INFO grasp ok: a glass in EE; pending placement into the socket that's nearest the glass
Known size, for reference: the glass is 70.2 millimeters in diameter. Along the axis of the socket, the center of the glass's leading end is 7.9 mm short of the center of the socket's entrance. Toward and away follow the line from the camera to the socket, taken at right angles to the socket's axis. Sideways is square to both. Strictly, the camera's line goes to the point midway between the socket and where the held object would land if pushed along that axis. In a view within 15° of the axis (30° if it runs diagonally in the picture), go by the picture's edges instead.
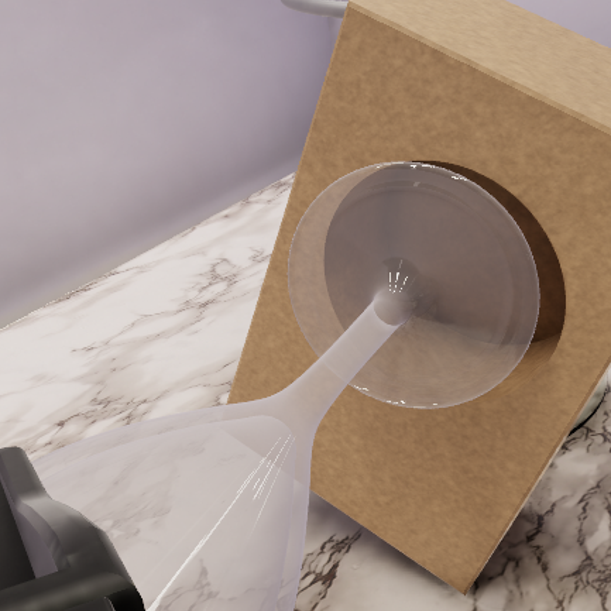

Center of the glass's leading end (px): [409, 288]
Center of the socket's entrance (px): [436, 287]
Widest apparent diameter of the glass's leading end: 259 px
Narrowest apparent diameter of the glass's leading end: 233 px
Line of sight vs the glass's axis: 26.6°
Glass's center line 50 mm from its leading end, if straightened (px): [315, 369]
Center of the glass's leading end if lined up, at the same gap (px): [424, 298]
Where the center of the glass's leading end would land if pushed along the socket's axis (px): [421, 277]

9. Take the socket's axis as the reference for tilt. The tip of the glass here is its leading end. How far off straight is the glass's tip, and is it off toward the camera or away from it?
8.7°, away from the camera

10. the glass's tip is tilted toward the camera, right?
no

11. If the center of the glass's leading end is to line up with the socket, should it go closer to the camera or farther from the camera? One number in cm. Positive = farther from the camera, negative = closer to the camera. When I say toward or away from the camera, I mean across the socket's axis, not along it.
-0.1

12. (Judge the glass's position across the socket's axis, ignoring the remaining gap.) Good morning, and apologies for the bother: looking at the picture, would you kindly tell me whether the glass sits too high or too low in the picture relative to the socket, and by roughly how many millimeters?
Too high, by 5 mm

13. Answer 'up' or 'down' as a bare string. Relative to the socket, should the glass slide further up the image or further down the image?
down
